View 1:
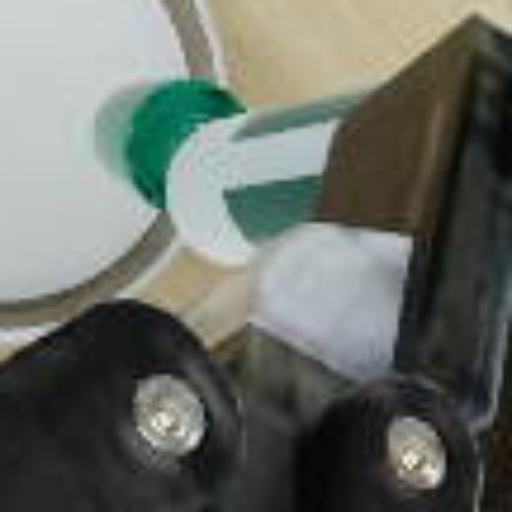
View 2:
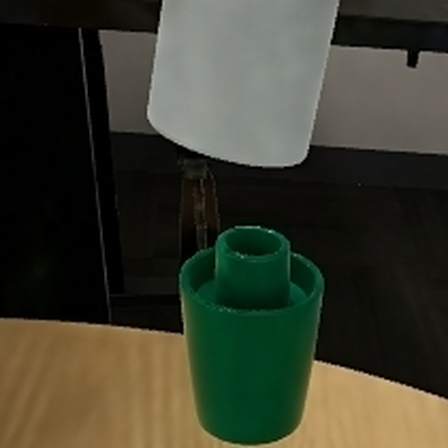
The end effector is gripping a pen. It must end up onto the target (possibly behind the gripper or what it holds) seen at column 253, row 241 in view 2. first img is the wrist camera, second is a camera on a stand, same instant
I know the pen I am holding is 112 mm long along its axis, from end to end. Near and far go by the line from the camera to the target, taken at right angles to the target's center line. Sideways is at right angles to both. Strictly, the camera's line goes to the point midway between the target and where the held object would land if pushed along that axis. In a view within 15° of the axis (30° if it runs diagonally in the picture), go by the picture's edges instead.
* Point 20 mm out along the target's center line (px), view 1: [258, 169]
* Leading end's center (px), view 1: [233, 191]
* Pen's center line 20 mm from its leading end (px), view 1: [302, 180]
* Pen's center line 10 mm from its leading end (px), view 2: [243, 49]
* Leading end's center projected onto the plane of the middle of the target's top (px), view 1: [196, 179]
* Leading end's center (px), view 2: [228, 138]

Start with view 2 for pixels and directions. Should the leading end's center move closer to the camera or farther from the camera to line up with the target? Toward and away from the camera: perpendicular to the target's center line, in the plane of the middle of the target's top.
Farther

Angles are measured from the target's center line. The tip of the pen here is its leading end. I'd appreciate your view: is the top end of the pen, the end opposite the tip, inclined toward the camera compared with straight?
No
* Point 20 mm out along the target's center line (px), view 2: [256, 84]
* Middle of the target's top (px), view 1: [204, 152]

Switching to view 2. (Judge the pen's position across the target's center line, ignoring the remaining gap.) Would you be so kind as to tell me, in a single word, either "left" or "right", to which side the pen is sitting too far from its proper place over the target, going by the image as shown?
left
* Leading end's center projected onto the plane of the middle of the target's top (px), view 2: [228, 246]
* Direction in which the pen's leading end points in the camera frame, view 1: [-0.41, 0.25, 0.88]

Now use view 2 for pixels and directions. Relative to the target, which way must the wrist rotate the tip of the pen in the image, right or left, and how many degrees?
Right, 9 degrees

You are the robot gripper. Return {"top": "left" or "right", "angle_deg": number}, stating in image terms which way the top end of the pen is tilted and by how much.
{"top": "right", "angle_deg": 9}
